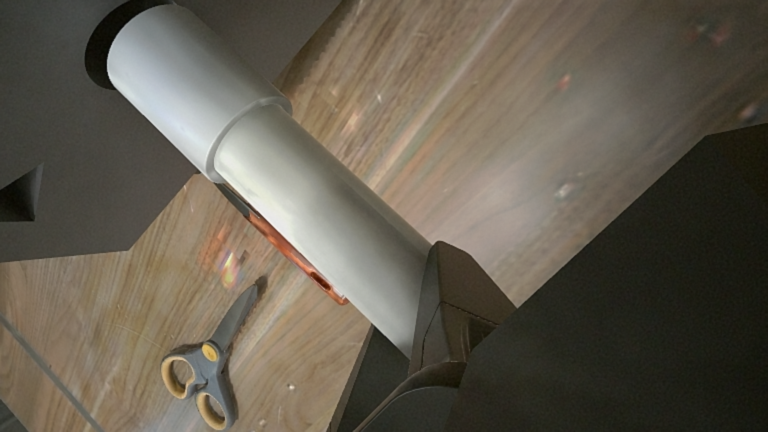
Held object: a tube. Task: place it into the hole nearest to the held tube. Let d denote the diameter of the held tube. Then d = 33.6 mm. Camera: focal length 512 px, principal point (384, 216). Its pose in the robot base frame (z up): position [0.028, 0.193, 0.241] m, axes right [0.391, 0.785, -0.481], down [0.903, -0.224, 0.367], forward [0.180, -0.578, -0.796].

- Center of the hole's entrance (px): (138, 45)
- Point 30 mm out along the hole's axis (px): (202, 107)
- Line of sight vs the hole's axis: 53°
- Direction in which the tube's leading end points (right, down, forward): [-0.72, -0.66, 0.18]
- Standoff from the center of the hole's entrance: 6 mm
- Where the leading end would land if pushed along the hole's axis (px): (144, 39)
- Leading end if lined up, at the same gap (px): (151, 57)
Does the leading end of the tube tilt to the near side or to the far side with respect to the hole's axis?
Far side
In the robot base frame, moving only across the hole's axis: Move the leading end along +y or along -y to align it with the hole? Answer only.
-y
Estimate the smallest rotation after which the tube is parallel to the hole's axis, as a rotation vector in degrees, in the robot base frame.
[-1, 2, -3]
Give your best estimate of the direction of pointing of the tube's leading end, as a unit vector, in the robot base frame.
[-0.85, -0.53, -0.04]
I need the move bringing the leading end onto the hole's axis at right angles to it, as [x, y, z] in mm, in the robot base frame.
[0.9, -1.7, 1.6]
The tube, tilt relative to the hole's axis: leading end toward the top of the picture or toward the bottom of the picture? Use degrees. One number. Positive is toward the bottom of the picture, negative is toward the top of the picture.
0
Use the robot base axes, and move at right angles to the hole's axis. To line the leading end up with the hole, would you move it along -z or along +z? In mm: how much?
+z, 2 mm
